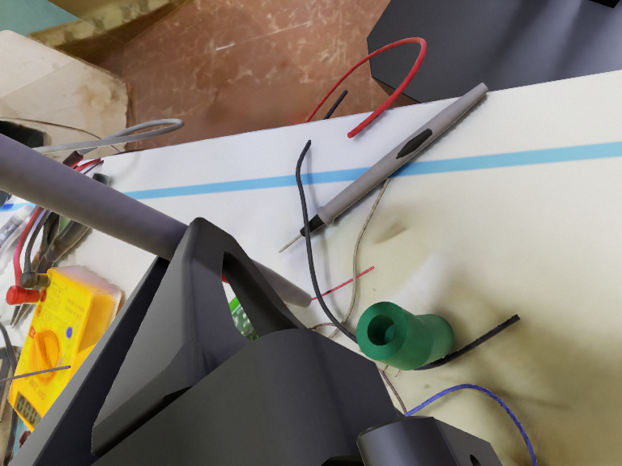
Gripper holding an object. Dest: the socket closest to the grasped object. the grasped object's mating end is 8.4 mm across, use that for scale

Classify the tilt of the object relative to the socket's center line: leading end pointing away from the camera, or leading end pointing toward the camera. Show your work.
If it were straight, the object would be seen about 43° from end-on
It's seen about 39° from end-on
Its rear end leans 43 - 39 = 4° toward the camera, so its leading end points away from the camera
Final answer: Away
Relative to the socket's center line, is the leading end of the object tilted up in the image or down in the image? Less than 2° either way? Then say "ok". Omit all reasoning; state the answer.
ok
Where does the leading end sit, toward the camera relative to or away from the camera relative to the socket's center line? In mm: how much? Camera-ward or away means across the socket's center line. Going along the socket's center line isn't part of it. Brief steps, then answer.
Leading end at (305, 300), socket at (380, 329)
Gap along the axis ≈ 46.5 mm
Pushed straight in, it lands at (369, 330)
Its miss has a component of 10.3 px away from the camera
Scale that way ≈ 1.9 px/mm
Offset = 10.3 / 1.9 = 5.4 mm
Final answer: 5.4 mm away
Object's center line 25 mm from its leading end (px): (263, 281)
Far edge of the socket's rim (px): (368, 324)
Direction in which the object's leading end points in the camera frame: [0.56, 0.37, 0.74]
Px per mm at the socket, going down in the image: 2.3
